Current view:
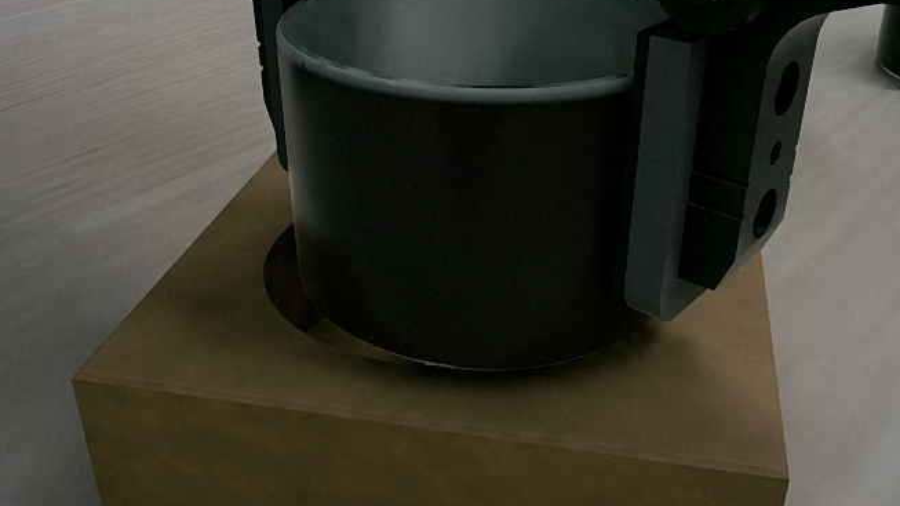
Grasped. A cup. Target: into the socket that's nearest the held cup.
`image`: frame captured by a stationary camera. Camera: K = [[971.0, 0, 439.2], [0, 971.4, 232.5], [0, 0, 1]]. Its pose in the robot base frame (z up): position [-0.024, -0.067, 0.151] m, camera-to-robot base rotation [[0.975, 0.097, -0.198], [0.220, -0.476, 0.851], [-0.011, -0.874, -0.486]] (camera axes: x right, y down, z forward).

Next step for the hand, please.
Shift the cup 6.7 mm to the left and 9.2 mm away from the viewer. Then guide it straight in.
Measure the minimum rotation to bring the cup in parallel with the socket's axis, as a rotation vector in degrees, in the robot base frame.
[1, -1, 0]
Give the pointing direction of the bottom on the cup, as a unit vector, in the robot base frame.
[-0.01, -0.02, -1.00]
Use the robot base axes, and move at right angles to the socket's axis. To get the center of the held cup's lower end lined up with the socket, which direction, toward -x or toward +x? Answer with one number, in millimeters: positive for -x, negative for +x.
+8.4
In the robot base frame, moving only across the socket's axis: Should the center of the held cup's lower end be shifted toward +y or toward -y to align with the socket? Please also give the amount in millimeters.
+y, 7.7 mm
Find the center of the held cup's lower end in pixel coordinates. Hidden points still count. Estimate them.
[483, 271]
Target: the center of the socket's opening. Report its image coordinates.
[442, 257]
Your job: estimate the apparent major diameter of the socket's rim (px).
356 px
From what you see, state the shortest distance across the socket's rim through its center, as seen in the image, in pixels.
185 px
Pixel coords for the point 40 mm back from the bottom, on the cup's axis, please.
[491, 21]
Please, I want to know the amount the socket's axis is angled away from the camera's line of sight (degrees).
59°
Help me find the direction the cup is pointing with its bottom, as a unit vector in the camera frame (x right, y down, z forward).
[-0.01, 0.88, 0.47]
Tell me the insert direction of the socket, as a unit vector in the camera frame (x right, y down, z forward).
[0.01, 0.87, 0.49]
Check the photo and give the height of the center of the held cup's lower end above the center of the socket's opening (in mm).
2.9 mm
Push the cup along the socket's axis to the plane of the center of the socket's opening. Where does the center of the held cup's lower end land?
[483, 287]
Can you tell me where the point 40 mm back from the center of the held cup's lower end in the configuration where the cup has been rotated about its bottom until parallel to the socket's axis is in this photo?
[486, 22]
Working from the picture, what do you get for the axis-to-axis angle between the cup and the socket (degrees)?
2°
